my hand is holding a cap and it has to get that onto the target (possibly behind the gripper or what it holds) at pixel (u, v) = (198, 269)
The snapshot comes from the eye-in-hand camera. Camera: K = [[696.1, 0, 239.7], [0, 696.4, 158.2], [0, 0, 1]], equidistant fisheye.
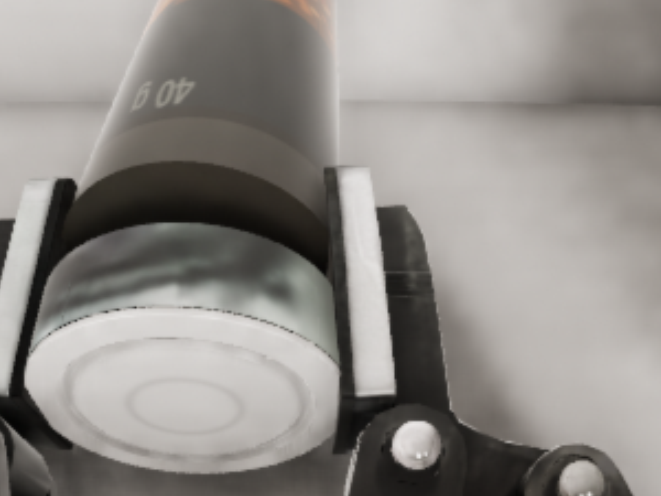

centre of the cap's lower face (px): [191, 326]
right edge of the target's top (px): [336, 294]
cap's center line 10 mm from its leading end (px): [186, 389]
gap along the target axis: 9 mm
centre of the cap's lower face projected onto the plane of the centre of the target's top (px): [200, 274]
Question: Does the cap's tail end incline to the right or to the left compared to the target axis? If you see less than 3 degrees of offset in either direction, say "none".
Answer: right
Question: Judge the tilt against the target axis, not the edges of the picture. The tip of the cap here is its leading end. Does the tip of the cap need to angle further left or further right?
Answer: Further right
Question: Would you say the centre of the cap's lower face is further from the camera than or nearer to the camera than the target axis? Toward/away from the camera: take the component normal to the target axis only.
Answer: further
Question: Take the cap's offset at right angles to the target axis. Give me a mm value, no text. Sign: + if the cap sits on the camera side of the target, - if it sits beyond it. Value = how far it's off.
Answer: -1
